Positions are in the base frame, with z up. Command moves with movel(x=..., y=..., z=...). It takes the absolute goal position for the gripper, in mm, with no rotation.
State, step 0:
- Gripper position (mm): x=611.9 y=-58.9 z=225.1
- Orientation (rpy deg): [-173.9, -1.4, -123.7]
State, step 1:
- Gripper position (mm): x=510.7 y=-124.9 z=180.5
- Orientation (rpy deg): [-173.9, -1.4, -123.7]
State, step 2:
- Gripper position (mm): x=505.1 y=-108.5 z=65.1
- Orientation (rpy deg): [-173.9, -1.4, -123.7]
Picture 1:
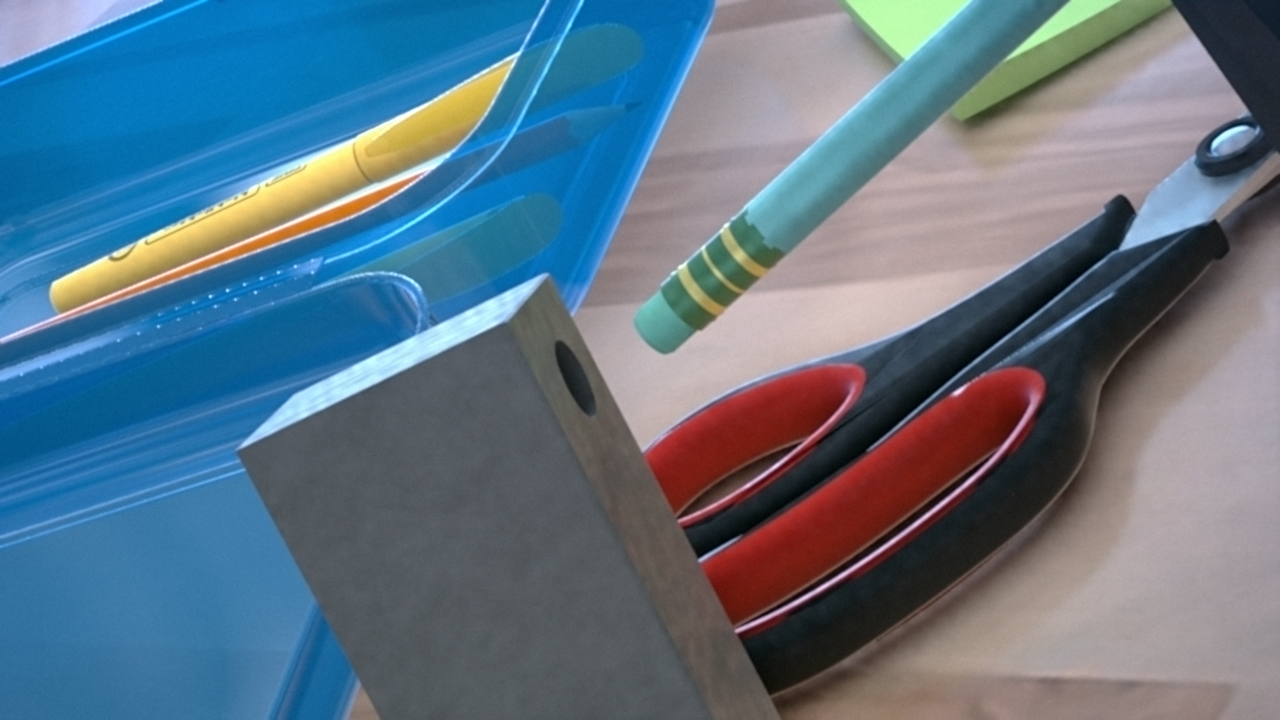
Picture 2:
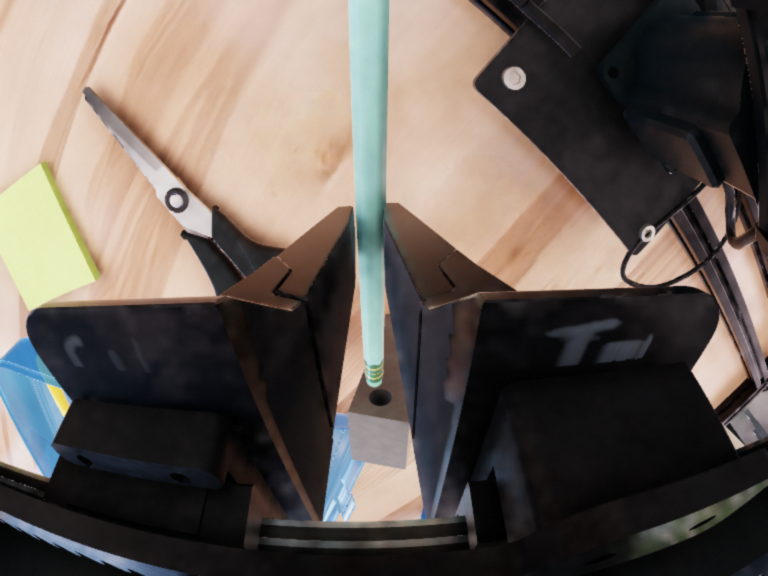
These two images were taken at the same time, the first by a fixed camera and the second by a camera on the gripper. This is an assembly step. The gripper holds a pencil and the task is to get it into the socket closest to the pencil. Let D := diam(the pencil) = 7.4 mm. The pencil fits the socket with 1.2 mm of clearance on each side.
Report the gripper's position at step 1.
x=510.7 y=-124.9 z=180.5
